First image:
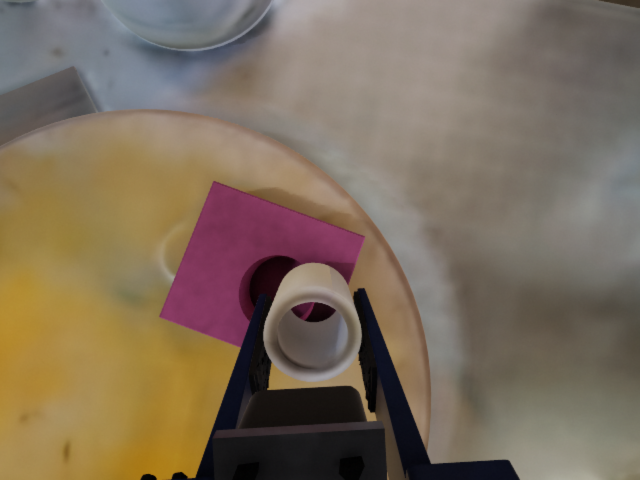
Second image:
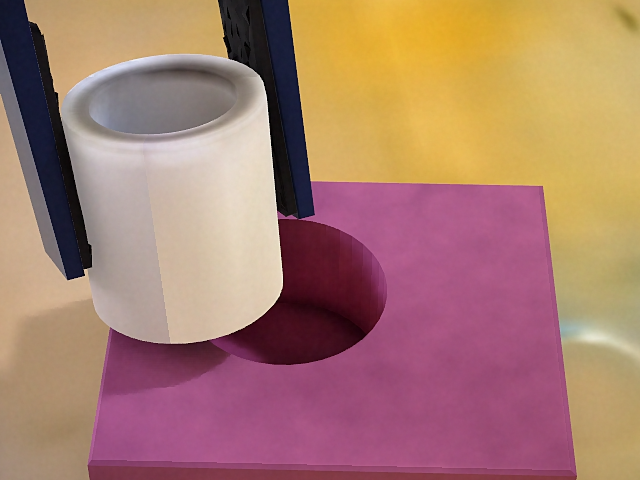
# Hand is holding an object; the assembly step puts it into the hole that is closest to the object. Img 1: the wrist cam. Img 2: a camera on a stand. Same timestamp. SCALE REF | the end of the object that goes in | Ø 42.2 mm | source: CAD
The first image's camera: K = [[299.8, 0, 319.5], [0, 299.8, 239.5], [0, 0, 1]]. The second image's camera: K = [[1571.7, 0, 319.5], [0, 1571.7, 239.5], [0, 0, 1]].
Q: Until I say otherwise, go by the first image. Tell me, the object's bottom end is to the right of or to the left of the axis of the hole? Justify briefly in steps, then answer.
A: Leading end at (313, 297), hole at (277, 293)
Gap along the axis ≈ 4.8 mm
Pushed straight in, it lands at (313, 296)
Its miss has a component of 36.7 px to the right
Scale that way ≈ 1.67 px/mm
Offset = 36.7 / 1.67 = 22.0 mm
So: right
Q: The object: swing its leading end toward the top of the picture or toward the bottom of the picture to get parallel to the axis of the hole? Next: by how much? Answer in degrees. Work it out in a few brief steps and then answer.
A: Leading end at (313, 297)
30 mm back along its center line: (313, 319)
If it were straight, that would be at (313, 305)
The difference has a component of 14.3 px toward the bottom of the picture
At about 2.1 px/mm, that's 14.3 / 2.1 = 6.8 mm
Its rear end leans asin(6.8 / 30) = 13° that way, so its leading end points toward the top of the picture
So: 13 deg down
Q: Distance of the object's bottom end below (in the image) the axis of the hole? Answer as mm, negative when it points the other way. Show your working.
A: Leading end at (313, 297), hole at (277, 293)
Gap along the axis ≈ 4.8 mm
Pushed straight in, it lands at (313, 296)
Its miss has a component of 3.0 px toward the bottom of the picture
Scale that way ≈ 1.69 px/mm
Offset = 3.0 / 1.69 = 1.8 mm
So: 1.8
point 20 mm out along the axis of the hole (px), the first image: (272, 297)
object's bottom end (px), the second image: (188, 290)
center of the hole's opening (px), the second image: (285, 288)
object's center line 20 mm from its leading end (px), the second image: (178, 213)
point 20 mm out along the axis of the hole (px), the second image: (284, 224)
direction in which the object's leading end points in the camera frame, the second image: [0.07, 0.85, 0.52]
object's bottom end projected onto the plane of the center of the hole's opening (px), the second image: (189, 305)
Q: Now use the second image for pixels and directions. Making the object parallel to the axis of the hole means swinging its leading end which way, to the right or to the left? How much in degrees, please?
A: 3 deg left
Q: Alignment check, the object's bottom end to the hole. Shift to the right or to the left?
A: right
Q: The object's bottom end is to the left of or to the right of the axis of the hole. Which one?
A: left
